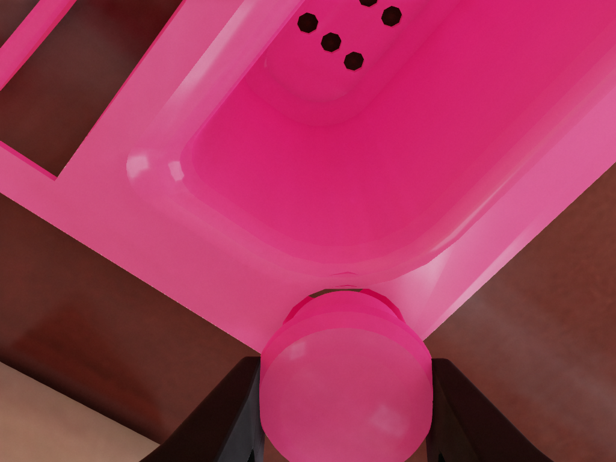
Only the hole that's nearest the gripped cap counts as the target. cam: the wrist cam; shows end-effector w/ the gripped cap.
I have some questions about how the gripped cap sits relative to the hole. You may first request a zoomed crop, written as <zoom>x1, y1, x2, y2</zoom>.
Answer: <zoom>160, 122, 500, 462</zoom>
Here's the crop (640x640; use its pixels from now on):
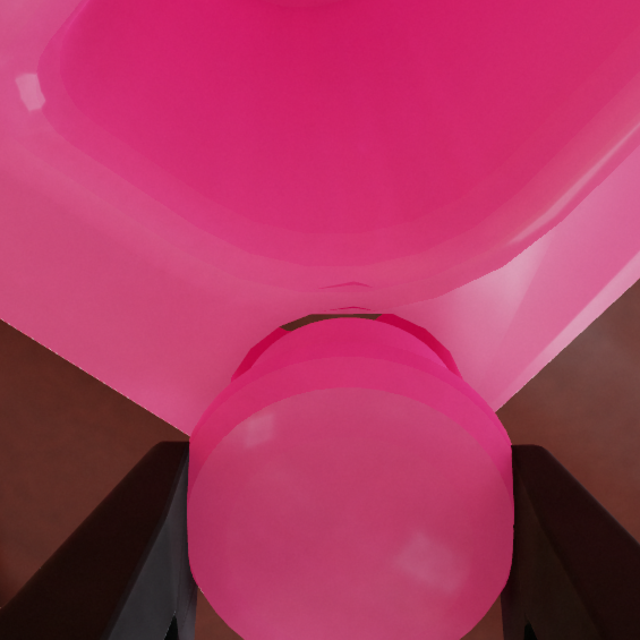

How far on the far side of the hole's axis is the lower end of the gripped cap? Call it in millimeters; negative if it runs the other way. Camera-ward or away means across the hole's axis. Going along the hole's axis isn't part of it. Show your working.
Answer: Leading end at [349, 422], hole at [345, 406]
Gap along the axis ≈ 5.0 mm
Pushed straight in, it lands at [344, 392]
Its miss has a component of 14.2 px toward the camera
Scale that way ≈ 8.13 px/mm
Offset = 14.2 / 8.13 = 1.7 mm
Final answer: -1.7

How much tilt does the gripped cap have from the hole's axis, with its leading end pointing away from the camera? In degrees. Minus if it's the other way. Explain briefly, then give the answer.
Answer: If it were straight, the gripped cap would be seen about 37° from end-on
It's seen about 27° from end-on
Its back end leans 37 - 27 = 10° toward the camera, so its leading end points away from the camera
Final answer: 10

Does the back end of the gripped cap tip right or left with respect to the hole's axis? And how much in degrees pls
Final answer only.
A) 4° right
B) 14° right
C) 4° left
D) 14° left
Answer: C

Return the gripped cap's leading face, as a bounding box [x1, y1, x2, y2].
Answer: [235, 317, 464, 522]

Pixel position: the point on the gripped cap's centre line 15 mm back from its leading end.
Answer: [349, 504]

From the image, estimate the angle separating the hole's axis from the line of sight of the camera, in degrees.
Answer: 37°

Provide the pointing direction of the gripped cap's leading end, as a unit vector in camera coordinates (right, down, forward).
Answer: [0.05, -0.31, 0.95]

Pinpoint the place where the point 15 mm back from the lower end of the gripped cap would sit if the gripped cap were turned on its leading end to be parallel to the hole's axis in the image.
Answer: [366, 528]
